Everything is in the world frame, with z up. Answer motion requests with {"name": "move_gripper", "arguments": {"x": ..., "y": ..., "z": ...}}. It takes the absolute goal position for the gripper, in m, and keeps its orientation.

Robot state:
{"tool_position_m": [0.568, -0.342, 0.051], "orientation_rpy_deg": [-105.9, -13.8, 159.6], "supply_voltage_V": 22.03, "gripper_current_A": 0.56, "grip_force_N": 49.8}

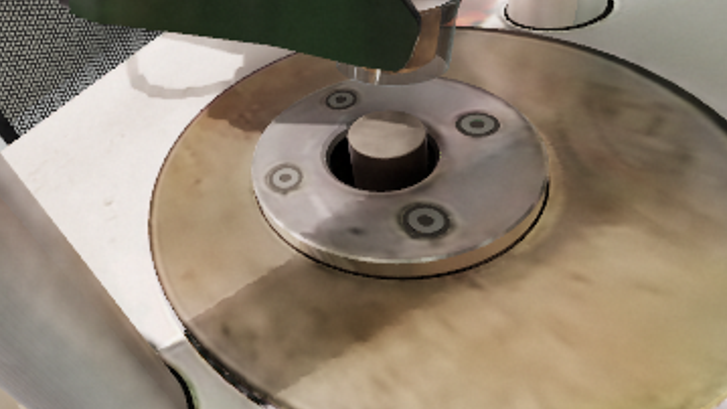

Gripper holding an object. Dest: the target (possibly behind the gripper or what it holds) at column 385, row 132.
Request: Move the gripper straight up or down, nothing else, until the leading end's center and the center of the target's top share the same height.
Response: {"name": "move_gripper", "arguments": {"x": 0.568, "y": -0.342, "z": 0.034}}

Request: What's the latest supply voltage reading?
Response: 22.03 V

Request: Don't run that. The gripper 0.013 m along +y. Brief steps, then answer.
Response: Now at [0.568, -0.342, 0.051]
Move by [0.000, 0.013, 0.000]
x: 0.568 + 0.000 = 0.568
y: -0.342 + 0.013 = -0.329
z: 0.051 + 0.000 = 0.051
=> {"name": "move_gripper", "arguments": {"x": 0.568, "y": -0.329, "z": 0.051}}
